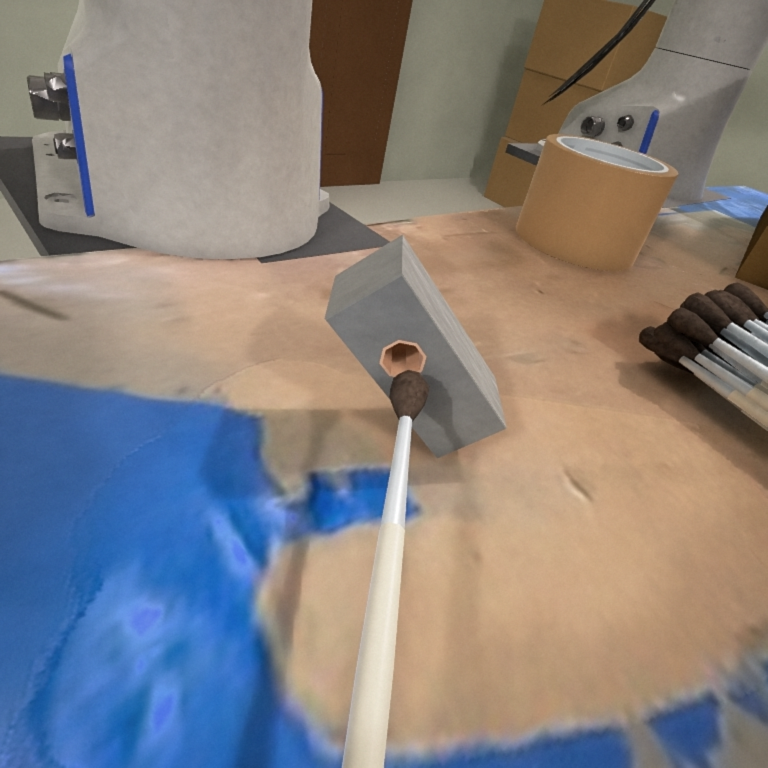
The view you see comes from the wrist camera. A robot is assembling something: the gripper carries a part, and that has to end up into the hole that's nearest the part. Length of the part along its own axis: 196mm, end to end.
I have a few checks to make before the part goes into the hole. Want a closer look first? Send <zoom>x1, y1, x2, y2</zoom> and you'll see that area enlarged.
<zoom>310, 340, 480, 510</zoom>
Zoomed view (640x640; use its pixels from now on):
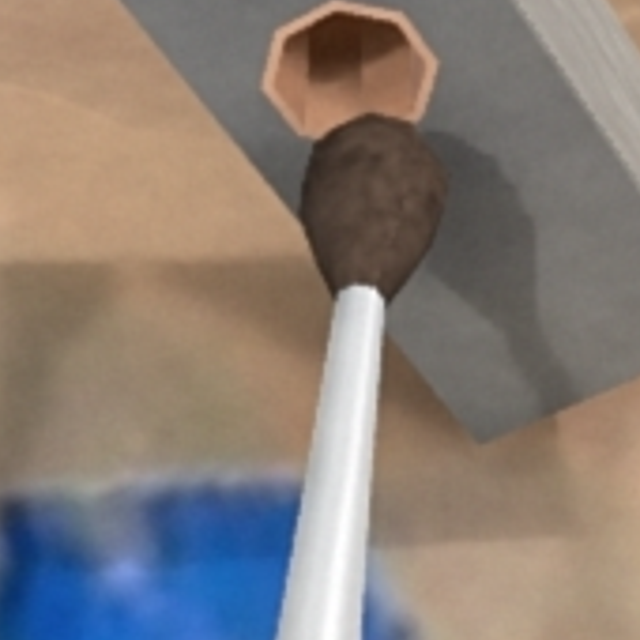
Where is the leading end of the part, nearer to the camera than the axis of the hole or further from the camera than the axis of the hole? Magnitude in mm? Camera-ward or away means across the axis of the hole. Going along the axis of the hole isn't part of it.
2 mm further
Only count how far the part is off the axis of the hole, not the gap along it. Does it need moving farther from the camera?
No.
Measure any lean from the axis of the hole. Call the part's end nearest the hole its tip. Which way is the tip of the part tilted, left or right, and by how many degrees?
Right, 5 degrees
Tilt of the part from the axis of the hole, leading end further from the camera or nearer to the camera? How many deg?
3° nearer
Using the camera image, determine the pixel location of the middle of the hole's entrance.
[349, 75]
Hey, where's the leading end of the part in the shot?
[379, 142]
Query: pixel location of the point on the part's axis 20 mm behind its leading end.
[359, 303]
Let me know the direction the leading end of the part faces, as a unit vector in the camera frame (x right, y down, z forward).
[0.12, -0.63, 0.76]
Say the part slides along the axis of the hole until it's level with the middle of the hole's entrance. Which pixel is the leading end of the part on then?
[379, 92]
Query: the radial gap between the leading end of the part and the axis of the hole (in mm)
3
